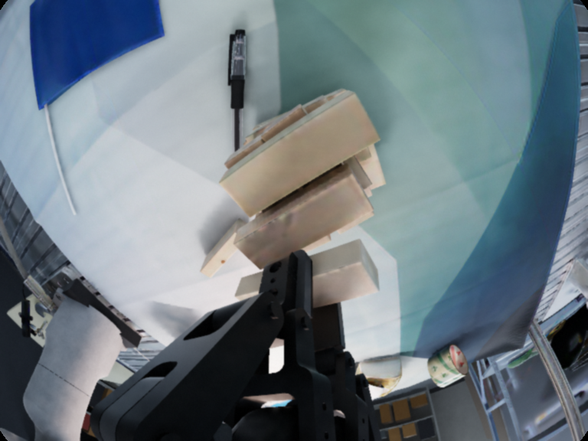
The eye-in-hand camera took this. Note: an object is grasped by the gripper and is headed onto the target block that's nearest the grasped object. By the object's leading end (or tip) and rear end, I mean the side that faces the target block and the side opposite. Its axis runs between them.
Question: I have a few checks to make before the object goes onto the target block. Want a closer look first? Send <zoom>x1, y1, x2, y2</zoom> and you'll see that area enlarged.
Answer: <zoom>160, 100, 410, 350</zoom>
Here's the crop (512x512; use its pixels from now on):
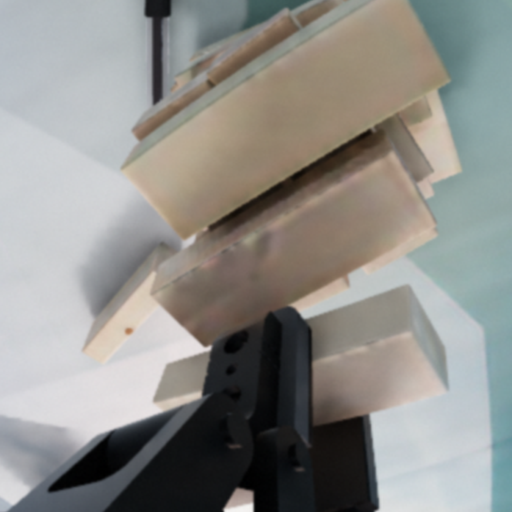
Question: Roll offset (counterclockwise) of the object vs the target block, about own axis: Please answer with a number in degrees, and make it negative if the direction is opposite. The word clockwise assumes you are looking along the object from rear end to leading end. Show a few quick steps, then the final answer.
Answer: Across its leading end, its midline runs from (191, 387) to (428, 316)
Matched to the target block, that would run from (194, 389) to (426, 312)
So it's rolled about 2° clockwise
Final answer: -2
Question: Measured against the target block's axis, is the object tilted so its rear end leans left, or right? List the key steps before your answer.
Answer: Leading end at (296, 358)
10 mm back along its center line: (291, 388)
If it were straight, that would be at (297, 386)
The difference has a component of 6.1 px left
At about 3.95 px/mm, that's 6.1 / 3.95 = 1.5 mm
Its rear end leans asin(1.5 / 10) = 9° that way, so its leading end points right
Final answer: left
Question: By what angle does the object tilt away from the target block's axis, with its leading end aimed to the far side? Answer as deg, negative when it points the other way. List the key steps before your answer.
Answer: If it were straight, the object would be seen about 46° from end-on
It's seen about 51° from end-on
Its rear end leans 51 - 46 = 5° to the far side, so its leading end points to the near side
Final answer: -5
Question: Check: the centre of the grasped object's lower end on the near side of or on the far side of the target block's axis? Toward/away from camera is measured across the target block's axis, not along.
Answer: far side
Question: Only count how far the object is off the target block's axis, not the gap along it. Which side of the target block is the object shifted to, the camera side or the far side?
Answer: The far side, 23.7 mm.
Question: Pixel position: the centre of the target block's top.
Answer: (287, 262)
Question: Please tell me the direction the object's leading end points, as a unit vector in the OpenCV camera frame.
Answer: [0.16, -0.61, 0.78]
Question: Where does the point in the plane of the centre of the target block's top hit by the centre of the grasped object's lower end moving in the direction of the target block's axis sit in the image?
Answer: (295, 330)
